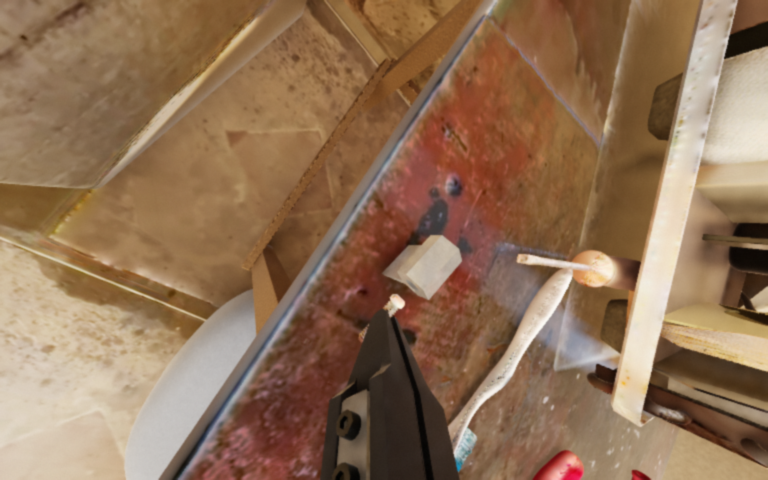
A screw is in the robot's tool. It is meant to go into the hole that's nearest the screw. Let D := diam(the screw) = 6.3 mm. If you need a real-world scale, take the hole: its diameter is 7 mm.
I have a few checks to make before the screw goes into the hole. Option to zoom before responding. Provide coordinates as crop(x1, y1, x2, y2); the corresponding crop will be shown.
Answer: crop(350, 260, 460, 370)
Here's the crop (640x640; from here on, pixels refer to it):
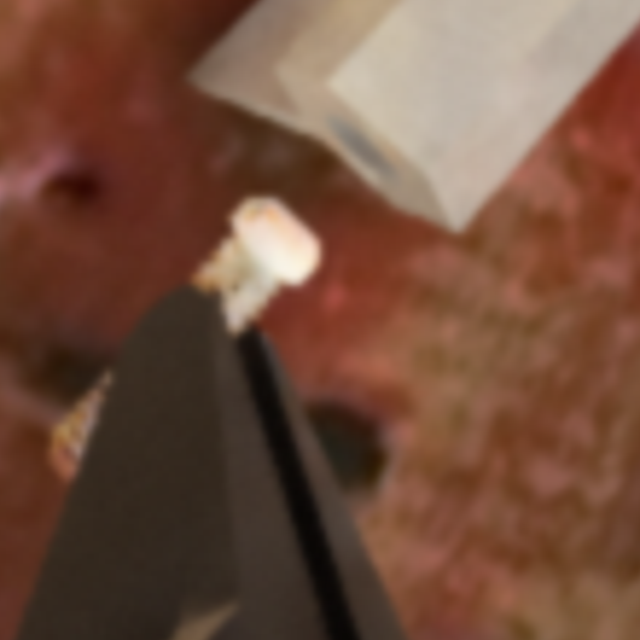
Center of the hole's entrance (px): (362, 149)
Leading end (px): (294, 218)
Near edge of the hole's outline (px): (370, 141)
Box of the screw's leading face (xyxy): [260, 186, 328, 251]
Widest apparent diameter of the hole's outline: 99 px
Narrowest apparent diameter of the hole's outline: 21 px
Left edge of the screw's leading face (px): (260, 186)
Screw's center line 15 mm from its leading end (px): (149, 379)
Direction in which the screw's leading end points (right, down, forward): [0.67, -0.75, -0.01]
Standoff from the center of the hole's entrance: 7.4 mm
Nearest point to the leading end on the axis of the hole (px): (294, 225)
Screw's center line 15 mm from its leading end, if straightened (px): (144, 386)
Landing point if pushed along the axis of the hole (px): (364, 140)
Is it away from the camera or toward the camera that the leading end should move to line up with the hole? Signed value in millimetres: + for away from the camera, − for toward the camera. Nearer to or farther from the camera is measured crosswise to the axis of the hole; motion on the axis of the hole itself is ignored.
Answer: +2.5
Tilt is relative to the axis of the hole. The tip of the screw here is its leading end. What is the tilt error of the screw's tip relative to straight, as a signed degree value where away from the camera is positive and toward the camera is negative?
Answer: -16°
